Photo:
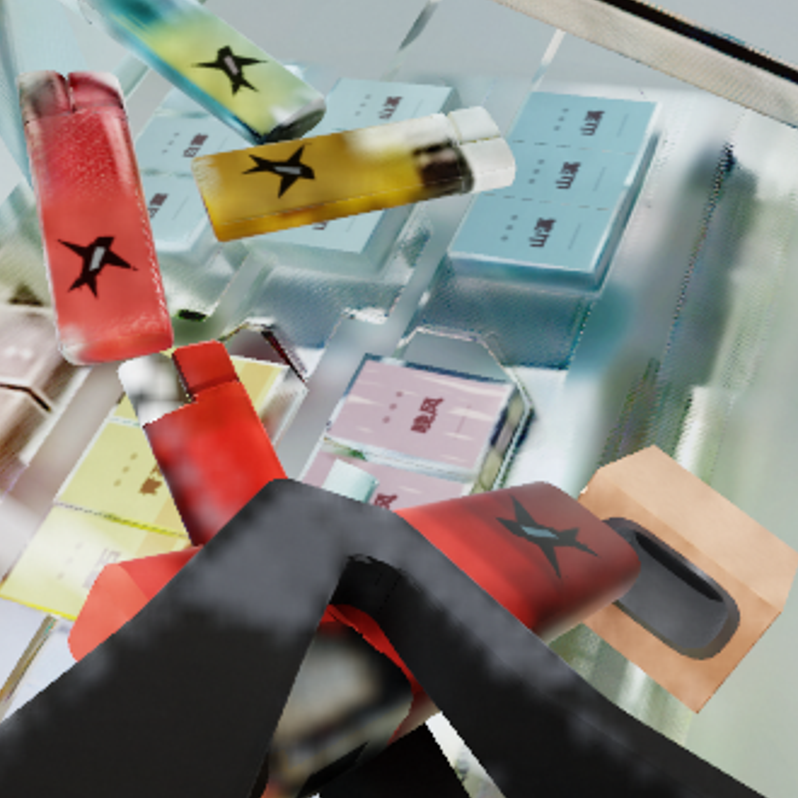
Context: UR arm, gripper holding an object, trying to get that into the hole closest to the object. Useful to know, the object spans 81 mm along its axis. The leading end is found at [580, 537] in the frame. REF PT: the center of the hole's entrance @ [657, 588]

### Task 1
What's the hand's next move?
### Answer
Tilt the object's tail end 4° right and 3° down in the image, pivoting on its leading end. Shift the object 0.92 cm right and 1.17 cm down in the image. Then slide it straight in.
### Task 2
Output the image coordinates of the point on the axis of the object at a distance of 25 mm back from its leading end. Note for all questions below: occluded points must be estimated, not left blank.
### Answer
[509, 565]
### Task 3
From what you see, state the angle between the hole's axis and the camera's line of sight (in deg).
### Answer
21
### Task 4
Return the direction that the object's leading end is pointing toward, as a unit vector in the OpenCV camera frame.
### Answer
[0.37, -0.09, 0.93]
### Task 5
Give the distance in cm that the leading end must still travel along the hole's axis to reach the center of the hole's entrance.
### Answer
1.48 cm
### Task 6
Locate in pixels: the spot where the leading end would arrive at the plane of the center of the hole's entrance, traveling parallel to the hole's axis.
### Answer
[607, 520]
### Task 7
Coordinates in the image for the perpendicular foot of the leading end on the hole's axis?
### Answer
[635, 612]
